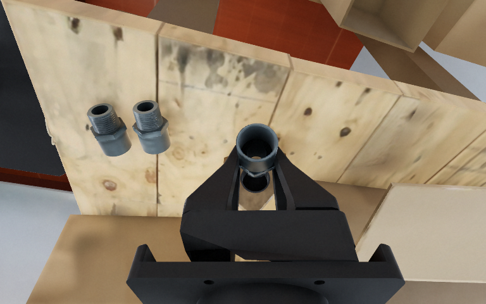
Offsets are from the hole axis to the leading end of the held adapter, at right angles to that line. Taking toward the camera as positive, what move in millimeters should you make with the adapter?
3 mm

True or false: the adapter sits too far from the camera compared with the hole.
True
